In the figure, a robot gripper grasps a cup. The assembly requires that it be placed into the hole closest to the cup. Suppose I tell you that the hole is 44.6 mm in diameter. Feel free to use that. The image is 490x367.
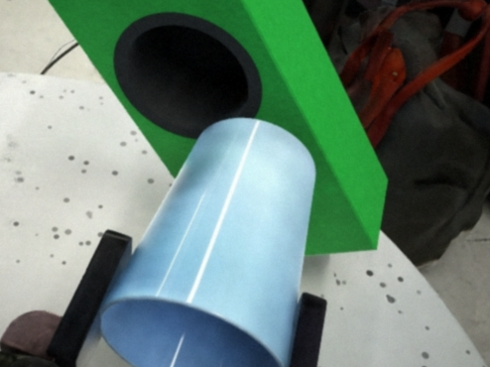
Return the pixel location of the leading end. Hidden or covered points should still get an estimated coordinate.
[255, 161]
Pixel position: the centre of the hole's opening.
[185, 80]
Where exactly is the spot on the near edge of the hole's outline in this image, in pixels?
[204, 32]
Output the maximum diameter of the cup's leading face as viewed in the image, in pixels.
124
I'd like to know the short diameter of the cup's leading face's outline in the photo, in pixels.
81
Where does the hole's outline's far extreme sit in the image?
[170, 122]
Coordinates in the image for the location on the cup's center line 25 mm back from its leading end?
[233, 224]
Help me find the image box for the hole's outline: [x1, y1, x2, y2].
[126, 25, 248, 130]
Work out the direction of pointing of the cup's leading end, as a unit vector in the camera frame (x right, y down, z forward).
[0.30, -0.70, 0.65]
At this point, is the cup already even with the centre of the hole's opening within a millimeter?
no
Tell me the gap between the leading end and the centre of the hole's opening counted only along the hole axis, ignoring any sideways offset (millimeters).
27
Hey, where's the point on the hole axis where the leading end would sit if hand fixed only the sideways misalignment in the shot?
[158, 131]
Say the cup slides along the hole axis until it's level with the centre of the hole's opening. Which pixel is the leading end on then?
[275, 107]
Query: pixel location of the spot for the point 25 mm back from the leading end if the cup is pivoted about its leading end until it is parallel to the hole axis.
[233, 221]
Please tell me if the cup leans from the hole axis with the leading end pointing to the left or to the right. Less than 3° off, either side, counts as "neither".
neither
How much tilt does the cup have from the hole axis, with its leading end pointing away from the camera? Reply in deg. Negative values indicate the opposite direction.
-2
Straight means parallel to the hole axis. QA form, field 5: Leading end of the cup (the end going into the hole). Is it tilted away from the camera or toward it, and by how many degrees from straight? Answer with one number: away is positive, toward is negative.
-2°
